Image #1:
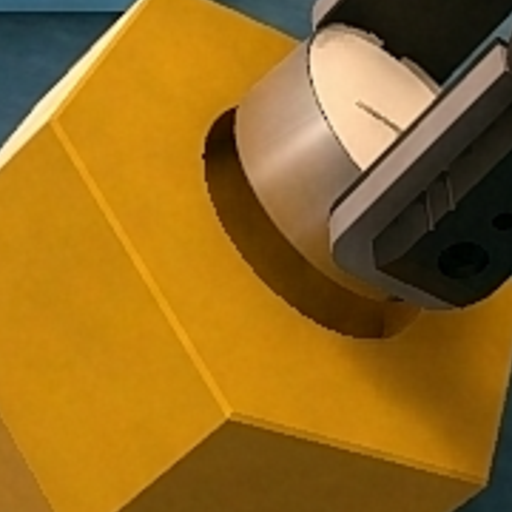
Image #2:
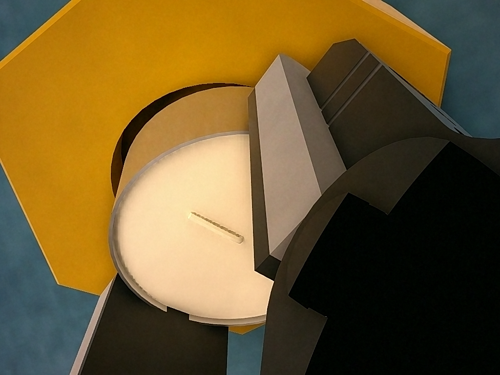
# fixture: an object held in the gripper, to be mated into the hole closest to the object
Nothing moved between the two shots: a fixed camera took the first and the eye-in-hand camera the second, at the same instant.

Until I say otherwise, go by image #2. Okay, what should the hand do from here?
Swing the object's rear end 4° left, pivoting on its leading end. Shift the object 2 mm left and 2 mm away from the camera. Then slide it straight in.
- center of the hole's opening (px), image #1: (318, 217)
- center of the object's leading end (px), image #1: (333, 191)
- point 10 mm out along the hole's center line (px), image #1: (364, 177)
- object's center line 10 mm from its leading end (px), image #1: (382, 151)
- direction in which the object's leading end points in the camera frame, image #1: [-0.73, 0.60, 0.33]
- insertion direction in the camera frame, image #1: [-0.69, 0.61, 0.38]
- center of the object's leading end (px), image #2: (233, 187)
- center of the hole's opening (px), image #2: (222, 187)
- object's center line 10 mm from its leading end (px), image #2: (238, 223)
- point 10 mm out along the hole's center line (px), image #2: (221, 221)
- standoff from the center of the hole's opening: 3 mm
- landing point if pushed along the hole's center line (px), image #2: (233, 177)
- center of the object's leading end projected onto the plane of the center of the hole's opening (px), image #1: (320, 203)
